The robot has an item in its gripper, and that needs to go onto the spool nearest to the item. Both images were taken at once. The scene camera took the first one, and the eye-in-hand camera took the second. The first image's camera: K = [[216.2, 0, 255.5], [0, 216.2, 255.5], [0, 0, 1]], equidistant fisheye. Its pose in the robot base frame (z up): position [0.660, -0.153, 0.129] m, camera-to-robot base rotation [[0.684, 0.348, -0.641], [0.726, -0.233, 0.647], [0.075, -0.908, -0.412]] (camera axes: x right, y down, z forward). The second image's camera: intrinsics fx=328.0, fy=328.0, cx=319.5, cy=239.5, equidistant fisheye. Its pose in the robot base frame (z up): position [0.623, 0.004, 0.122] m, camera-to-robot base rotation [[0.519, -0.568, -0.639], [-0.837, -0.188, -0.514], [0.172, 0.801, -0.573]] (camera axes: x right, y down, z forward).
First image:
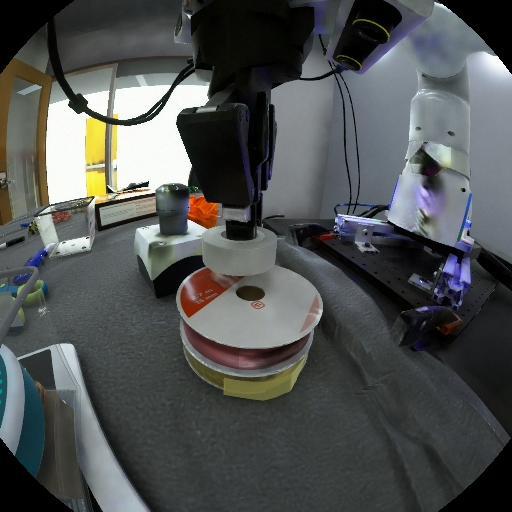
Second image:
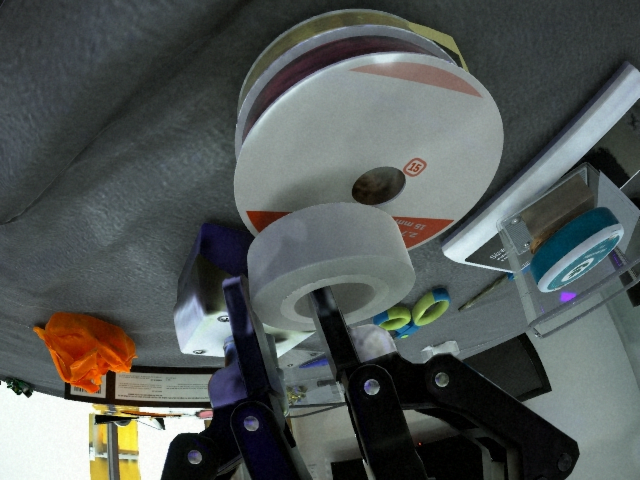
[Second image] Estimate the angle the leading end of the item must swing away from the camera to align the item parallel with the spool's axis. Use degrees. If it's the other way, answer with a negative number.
2
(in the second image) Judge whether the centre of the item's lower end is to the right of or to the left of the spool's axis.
left
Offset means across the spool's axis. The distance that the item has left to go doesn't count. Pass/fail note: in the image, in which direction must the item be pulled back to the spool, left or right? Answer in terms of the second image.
Right
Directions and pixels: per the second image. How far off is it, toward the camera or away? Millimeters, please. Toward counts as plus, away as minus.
-10 mm
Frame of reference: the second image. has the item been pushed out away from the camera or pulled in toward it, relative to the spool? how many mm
pushed out away from the camera, 10 mm
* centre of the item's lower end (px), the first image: (239, 258)
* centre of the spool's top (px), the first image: (250, 292)
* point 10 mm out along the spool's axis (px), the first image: (251, 279)
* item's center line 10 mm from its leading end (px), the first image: (239, 246)
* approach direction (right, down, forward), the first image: [-0.08, 0.91, 0.41]
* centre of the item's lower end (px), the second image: (324, 253)
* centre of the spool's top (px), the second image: (379, 188)
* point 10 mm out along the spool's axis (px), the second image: (388, 210)
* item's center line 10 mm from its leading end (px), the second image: (330, 277)
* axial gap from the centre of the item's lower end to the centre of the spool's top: 13 mm
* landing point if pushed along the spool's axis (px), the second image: (318, 225)
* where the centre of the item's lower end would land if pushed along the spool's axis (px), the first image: (238, 273)
